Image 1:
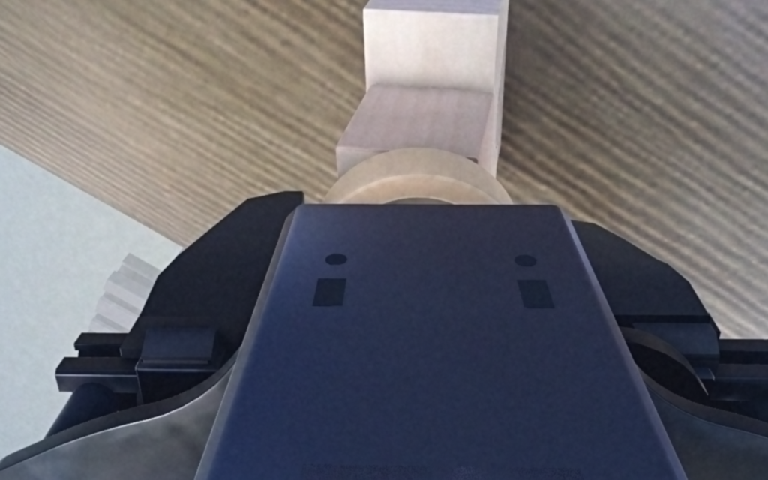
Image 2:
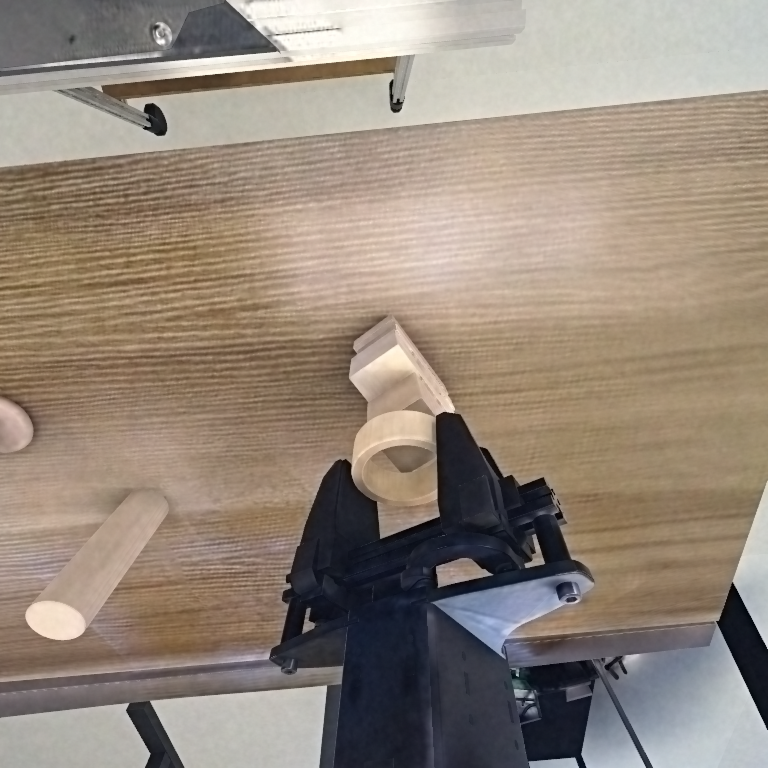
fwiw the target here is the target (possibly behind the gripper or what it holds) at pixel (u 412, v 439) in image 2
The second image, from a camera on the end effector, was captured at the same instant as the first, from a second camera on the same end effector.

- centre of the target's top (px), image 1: [406, 213]
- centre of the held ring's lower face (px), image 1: [416, 246]
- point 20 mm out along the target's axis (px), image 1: [385, 273]
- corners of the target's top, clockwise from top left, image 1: [333, 145], [480, 157], [474, 277], [342, 262]
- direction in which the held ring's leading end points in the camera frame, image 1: [0.03, -0.42, 0.91]
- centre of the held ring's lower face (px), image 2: [403, 447]
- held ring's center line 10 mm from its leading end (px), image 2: [404, 466]
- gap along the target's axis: 7 mm
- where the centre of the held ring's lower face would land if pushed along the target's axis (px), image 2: [402, 438]
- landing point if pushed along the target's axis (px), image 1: [422, 226]

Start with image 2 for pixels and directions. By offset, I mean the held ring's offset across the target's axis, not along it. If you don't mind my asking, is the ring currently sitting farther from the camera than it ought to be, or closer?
closer

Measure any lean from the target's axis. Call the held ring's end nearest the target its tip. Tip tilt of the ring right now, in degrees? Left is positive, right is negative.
-5°

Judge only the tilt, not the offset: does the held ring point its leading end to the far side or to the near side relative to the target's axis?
near side

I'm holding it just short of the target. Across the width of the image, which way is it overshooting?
To the left.

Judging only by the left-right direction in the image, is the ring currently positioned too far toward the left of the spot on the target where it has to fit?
Yes

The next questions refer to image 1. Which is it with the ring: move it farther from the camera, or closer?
Move it closer to the camera, 2 mm.

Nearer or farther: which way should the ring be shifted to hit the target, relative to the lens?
Nearer
